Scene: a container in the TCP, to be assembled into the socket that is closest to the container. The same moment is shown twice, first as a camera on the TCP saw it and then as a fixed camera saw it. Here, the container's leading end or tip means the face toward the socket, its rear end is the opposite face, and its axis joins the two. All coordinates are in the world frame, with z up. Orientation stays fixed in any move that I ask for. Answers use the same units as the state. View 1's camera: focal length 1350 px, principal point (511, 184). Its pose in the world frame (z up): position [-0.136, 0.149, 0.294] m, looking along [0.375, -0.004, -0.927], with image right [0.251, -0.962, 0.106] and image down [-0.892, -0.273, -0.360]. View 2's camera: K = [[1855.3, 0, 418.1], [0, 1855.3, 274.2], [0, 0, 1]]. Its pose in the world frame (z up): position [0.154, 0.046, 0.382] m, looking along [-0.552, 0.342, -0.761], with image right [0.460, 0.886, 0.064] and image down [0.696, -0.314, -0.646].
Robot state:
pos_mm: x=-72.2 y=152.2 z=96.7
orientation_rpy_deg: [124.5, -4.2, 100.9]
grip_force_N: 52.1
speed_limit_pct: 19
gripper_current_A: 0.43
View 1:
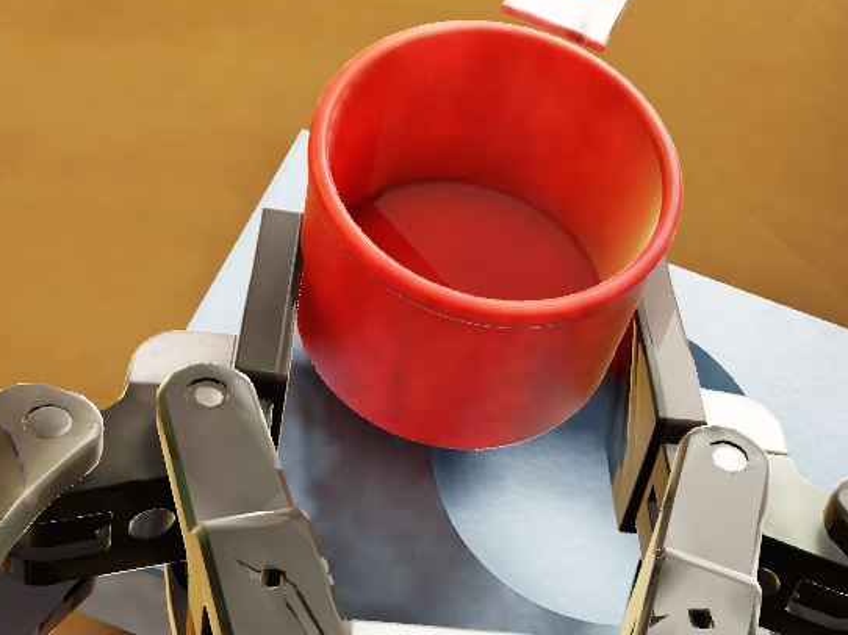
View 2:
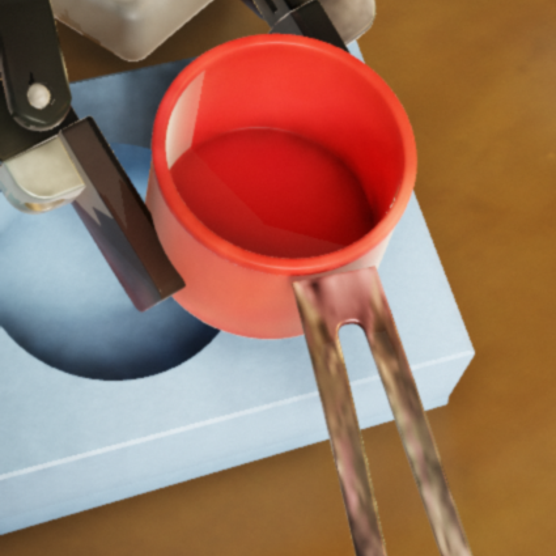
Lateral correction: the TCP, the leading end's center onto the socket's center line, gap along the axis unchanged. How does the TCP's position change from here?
x=-9.4 y=-28.4 z=3.0

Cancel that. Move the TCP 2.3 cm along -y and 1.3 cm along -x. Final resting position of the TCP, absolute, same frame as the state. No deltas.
x=-85.2 y=129.2 z=96.7
